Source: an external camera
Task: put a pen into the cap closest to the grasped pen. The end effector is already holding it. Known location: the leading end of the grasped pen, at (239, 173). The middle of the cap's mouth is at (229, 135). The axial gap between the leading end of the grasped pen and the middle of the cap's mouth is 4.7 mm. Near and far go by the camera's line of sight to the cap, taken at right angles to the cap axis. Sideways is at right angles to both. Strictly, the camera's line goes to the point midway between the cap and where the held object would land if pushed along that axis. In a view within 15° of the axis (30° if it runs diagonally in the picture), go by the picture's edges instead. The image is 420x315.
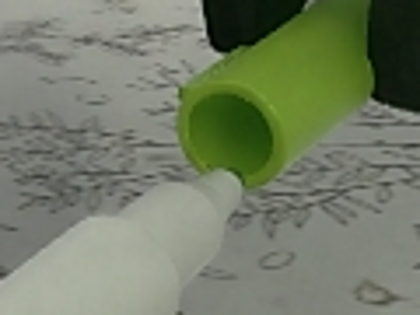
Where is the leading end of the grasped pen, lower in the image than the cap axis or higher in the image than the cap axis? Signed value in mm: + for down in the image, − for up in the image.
+3.3
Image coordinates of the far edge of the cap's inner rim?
(200, 159)
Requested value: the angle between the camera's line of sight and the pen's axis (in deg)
31 degrees
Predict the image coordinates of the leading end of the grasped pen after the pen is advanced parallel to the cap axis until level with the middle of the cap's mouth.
(260, 156)
